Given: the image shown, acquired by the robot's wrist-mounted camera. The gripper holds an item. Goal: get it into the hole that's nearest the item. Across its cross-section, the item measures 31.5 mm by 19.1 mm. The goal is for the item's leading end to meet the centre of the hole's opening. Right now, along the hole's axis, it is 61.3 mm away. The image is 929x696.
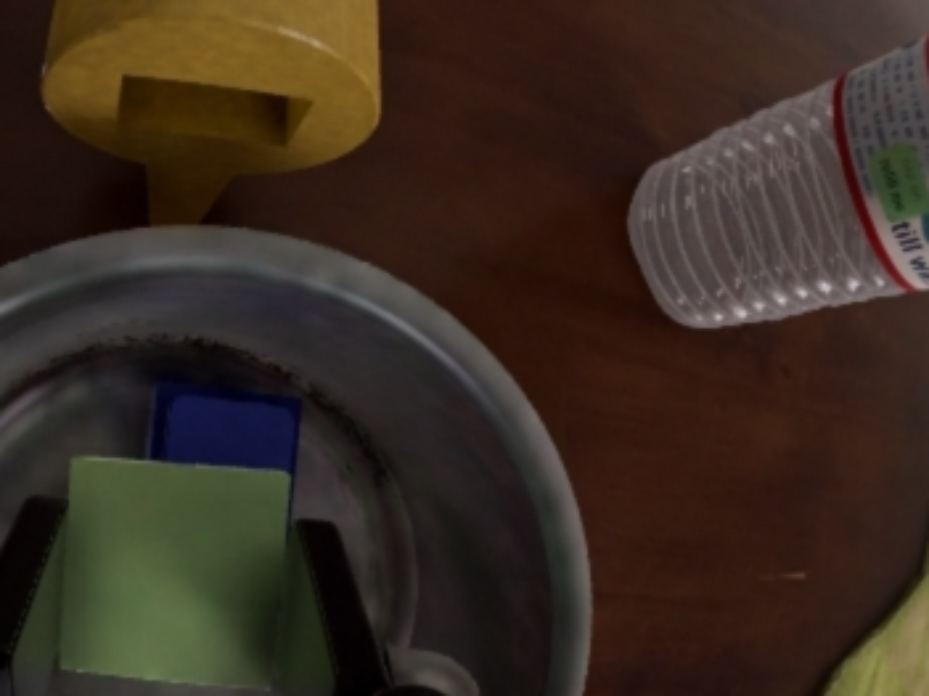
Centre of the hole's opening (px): (209, 112)
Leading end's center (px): (184, 464)
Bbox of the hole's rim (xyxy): [115, 74, 315, 147]
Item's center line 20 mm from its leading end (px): (175, 592)
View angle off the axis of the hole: 63°
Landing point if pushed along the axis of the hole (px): (214, 99)
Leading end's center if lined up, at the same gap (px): (180, 463)
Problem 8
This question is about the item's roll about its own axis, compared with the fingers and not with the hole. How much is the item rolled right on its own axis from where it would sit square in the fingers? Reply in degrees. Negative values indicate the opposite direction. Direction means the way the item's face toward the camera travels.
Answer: -6
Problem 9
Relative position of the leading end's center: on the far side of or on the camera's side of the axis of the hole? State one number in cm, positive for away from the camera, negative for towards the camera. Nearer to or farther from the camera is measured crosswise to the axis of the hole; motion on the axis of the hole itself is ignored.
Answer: -0.49
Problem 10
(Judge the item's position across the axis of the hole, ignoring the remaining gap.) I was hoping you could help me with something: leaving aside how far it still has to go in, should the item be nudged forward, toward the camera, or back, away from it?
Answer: back
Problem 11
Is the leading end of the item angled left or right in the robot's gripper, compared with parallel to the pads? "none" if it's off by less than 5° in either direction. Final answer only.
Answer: none
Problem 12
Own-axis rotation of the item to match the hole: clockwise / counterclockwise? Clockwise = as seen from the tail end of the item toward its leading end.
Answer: Clockwise
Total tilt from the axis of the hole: 1°
